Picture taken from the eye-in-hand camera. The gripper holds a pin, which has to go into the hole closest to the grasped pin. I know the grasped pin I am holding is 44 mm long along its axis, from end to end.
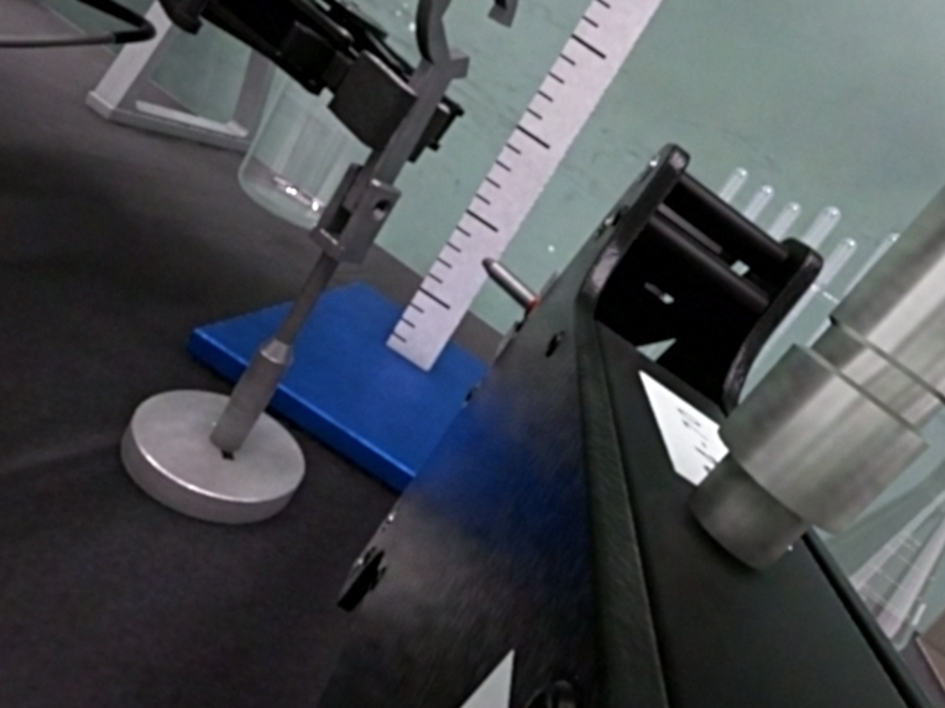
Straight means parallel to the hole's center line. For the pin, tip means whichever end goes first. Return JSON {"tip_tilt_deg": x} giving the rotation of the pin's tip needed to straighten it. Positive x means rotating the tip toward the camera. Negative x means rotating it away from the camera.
{"tip_tilt_deg": 8.4}
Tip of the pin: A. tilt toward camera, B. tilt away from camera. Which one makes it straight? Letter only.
A
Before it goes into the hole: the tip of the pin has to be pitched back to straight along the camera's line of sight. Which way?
Toward the lens
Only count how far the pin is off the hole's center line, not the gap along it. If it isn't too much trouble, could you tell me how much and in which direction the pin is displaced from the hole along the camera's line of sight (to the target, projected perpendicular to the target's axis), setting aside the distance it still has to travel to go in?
1.6 mm toward the camera
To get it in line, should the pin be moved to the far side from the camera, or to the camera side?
To the far side from the camera, 1.6 mm.
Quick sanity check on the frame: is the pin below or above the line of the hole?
Above
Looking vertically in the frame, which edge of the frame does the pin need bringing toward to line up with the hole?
The bottom edge
